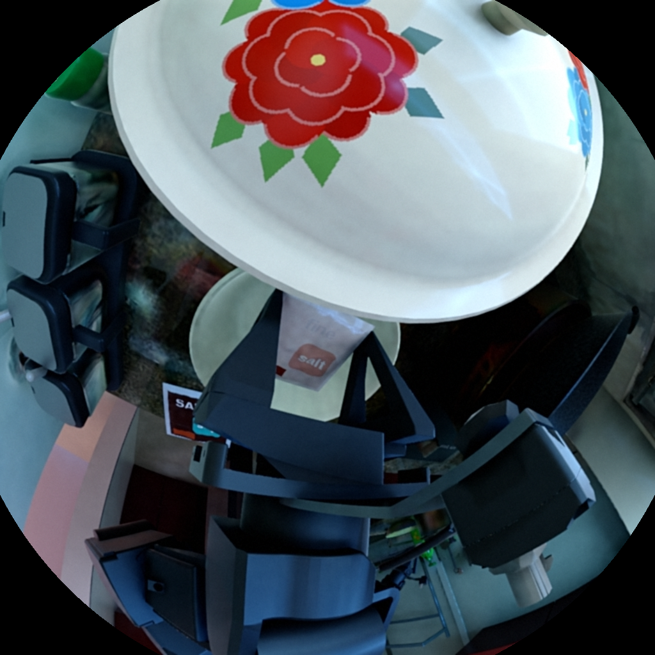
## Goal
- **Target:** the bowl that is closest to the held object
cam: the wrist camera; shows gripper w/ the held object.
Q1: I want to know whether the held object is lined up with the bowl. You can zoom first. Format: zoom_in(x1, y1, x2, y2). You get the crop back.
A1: zoom_in(110, 110, 480, 480)
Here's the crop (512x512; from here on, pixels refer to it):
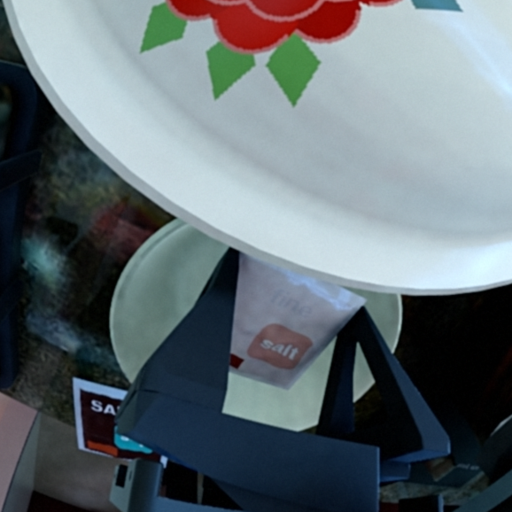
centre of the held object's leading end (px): (268, 329)
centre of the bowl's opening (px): (259, 348)
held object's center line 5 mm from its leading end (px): (269, 336)
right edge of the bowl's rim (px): (396, 328)
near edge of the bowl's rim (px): (240, 206)
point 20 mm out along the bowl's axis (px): (262, 374)
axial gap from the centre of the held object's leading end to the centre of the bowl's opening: 11.7 mm
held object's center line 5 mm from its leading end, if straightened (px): (269, 335)
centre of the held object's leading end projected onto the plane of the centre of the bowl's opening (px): (266, 315)
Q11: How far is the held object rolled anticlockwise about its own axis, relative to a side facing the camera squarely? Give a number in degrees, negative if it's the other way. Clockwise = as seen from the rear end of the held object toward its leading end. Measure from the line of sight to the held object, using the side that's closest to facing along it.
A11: -33
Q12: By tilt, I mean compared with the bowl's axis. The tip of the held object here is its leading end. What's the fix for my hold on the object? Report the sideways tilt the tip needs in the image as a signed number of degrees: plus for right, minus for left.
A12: -2°
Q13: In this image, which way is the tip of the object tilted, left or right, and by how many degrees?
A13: Right, 2 degrees
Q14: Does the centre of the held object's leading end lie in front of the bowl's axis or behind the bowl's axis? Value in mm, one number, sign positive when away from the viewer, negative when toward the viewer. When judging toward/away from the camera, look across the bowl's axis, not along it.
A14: -20.9
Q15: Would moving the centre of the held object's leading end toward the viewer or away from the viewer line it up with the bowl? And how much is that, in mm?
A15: away, 20.9 mm
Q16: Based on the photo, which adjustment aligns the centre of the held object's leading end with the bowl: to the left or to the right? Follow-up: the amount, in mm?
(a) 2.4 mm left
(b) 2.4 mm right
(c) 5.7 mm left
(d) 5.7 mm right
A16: c
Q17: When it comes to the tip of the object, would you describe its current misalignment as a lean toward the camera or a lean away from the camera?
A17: Toward
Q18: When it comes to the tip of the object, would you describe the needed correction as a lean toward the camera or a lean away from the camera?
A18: Away
